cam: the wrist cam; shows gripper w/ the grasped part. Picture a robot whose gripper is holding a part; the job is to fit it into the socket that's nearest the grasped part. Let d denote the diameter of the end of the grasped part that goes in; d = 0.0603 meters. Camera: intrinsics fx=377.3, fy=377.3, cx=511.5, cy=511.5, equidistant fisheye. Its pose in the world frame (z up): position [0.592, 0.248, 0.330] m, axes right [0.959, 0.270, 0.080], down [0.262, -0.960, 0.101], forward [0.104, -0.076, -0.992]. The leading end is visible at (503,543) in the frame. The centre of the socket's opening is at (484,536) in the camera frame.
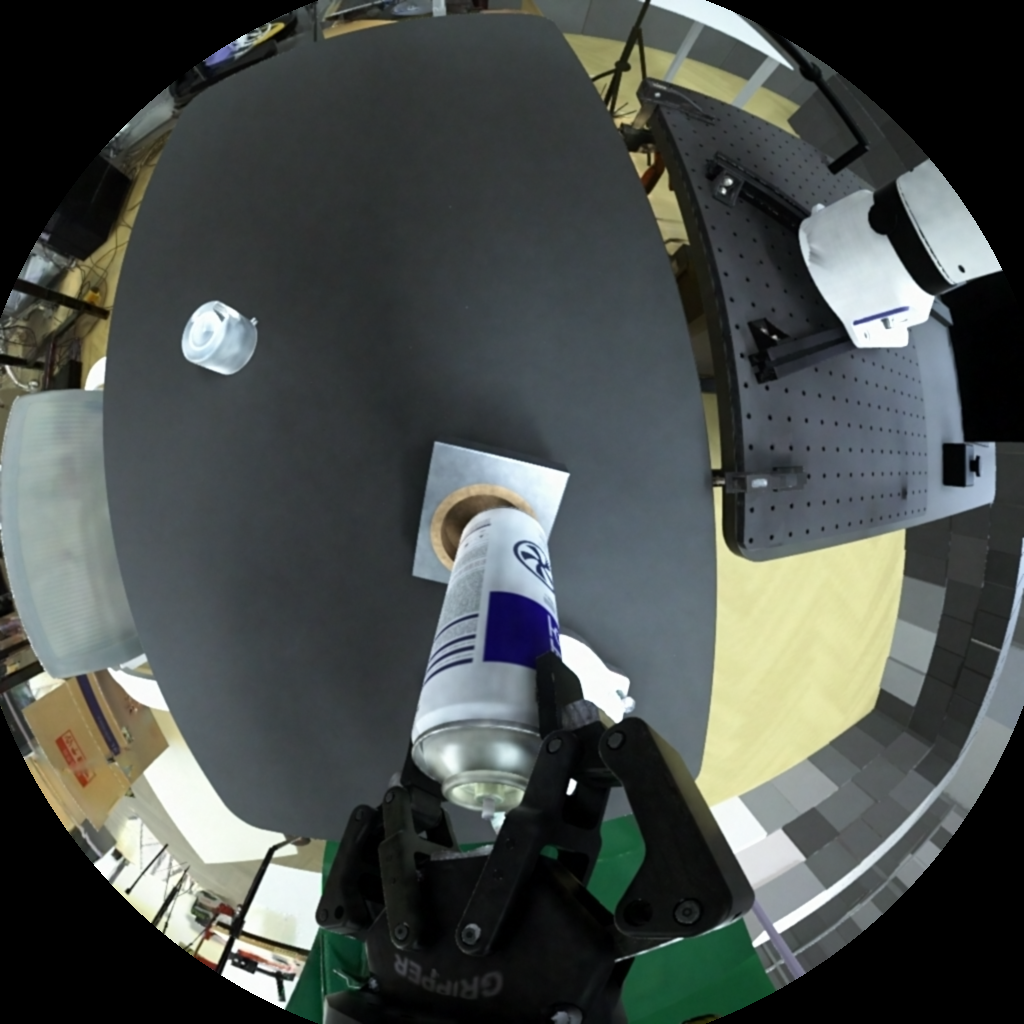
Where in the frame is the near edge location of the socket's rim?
(488,494)

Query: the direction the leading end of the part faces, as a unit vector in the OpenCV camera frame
[0.01, -0.41, 0.91]

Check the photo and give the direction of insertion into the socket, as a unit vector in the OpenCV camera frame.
[0.01, -0.39, 0.92]

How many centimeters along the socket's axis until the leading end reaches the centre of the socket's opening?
0.35 cm

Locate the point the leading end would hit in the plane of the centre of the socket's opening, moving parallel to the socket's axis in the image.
(503,541)

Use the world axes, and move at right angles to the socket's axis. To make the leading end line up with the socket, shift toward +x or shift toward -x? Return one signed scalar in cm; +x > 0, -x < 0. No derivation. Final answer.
-1.40

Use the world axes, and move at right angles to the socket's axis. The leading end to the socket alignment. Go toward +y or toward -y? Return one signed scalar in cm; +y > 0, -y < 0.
-0.03

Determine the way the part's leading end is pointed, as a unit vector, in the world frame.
[0.00, 0.33, -0.95]

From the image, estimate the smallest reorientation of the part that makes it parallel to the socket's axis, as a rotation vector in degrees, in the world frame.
[-1, 0, 0]

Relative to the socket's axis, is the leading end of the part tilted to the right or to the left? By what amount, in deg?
0°

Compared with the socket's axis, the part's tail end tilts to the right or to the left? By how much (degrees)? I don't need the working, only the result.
0°

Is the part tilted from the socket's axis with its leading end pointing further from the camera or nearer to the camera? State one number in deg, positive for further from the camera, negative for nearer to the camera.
-1

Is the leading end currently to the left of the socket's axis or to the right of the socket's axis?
Right
